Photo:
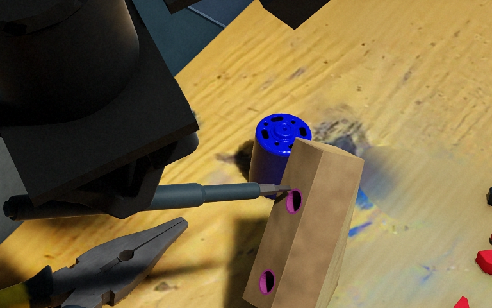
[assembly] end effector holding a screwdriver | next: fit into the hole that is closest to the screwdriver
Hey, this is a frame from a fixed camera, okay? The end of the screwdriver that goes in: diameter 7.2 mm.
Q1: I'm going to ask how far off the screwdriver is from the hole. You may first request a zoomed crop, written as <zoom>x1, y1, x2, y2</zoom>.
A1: <zoom>230, 130, 330, 230</zoom>
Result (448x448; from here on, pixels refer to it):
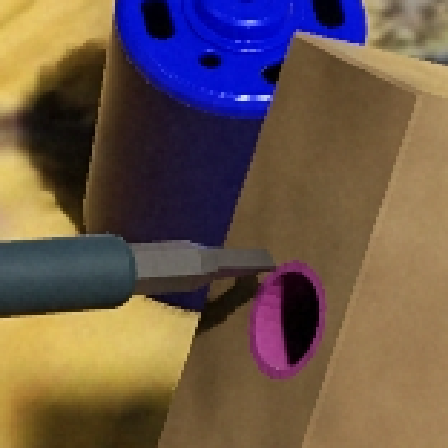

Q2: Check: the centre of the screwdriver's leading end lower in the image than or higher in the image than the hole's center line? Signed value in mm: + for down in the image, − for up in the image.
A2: -5.4

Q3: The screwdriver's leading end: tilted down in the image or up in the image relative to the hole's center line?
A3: Up

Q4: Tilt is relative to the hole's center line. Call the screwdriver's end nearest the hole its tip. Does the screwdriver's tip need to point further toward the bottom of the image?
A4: Yes

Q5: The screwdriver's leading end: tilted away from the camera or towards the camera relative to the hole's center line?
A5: Towards

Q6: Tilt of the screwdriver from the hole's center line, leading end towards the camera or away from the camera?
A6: Towards

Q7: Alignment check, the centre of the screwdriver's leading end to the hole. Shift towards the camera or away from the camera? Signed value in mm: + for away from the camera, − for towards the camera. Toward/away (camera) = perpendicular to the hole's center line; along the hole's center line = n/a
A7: -1.6

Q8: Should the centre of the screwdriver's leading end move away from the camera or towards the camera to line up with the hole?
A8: Towards

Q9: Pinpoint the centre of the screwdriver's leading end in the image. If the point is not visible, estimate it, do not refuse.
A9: [271, 259]

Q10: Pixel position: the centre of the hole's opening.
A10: [286, 320]

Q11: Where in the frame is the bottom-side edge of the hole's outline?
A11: [276, 369]

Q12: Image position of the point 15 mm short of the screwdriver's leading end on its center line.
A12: [140, 269]

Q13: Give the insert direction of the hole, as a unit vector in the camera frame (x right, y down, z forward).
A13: [0.77, 0.17, 0.61]

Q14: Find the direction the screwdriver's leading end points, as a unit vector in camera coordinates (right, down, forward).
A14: [0.84, -0.05, 0.54]

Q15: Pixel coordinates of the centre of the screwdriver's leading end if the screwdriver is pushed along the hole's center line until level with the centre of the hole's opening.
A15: [288, 263]
